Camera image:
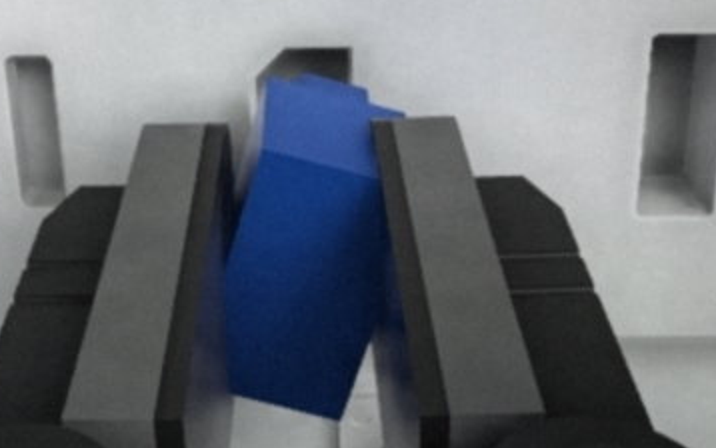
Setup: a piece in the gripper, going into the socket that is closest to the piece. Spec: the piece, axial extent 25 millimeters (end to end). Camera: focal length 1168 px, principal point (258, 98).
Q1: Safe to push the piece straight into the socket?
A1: Yes. It's lined up and straight, so slide it straight in.

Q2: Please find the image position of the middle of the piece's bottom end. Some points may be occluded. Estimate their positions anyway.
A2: (301, 155)

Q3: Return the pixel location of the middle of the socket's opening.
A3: (301, 137)

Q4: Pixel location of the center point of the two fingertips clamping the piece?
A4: (302, 265)

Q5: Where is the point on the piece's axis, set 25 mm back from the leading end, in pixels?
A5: (302, 288)

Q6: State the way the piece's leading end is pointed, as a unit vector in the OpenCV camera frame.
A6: [0.03, -0.36, 0.93]

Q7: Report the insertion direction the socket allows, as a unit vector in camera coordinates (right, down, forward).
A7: [0.04, -0.37, 0.93]

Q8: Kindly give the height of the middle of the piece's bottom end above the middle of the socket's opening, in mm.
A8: 5 mm

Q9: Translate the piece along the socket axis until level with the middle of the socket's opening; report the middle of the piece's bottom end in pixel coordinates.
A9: (302, 135)

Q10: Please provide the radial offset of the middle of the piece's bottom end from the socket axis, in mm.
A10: 0 mm
